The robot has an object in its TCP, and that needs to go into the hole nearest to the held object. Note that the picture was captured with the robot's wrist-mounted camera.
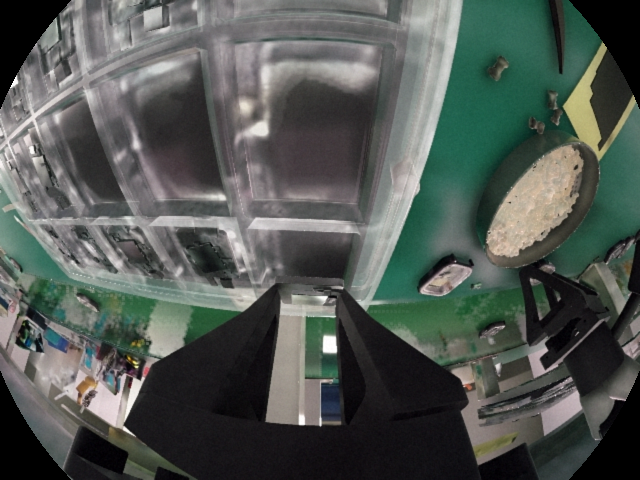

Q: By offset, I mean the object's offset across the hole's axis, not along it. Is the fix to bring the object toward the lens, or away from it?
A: Toward the lens, 1.9 mm.

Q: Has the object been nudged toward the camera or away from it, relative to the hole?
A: Away from it

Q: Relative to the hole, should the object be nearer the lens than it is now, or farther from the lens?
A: Nearer

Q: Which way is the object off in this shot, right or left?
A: It's off to the right.

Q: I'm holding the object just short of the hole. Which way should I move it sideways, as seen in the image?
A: Left.

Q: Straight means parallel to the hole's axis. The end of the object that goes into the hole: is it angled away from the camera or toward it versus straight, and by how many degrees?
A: Toward the camera, 14.5°

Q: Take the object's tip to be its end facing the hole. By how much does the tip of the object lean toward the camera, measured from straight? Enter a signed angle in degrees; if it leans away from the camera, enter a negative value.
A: 14.5°
